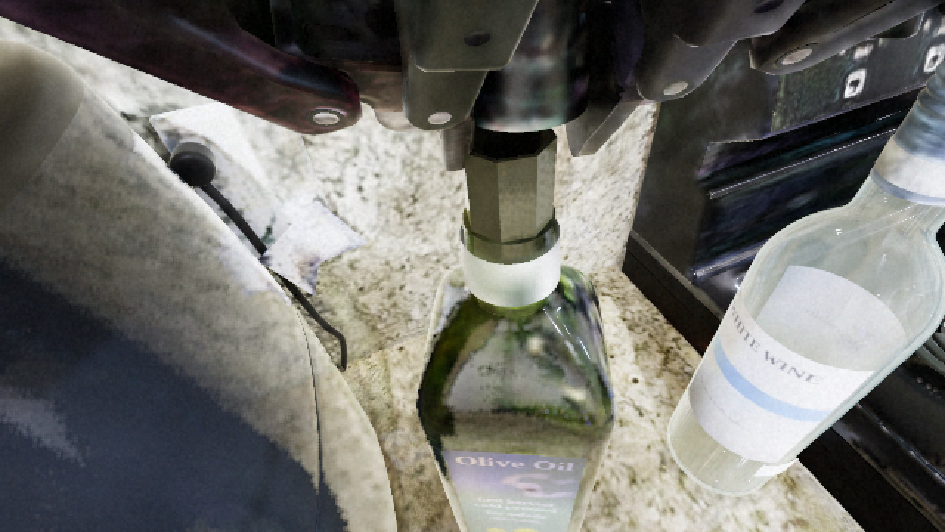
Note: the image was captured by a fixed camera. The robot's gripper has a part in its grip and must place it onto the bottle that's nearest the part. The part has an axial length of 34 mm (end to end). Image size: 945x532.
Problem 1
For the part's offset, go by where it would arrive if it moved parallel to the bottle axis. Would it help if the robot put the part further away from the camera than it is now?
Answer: No
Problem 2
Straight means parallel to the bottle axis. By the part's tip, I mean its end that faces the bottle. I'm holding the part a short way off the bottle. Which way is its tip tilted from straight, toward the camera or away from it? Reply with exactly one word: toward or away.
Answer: toward
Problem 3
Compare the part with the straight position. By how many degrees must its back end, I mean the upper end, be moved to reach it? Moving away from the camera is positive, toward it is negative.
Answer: -3°
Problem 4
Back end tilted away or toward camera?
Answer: away
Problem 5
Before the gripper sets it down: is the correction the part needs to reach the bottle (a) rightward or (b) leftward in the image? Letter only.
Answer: b
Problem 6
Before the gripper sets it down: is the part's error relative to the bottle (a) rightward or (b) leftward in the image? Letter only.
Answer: a
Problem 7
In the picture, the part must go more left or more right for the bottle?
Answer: More left
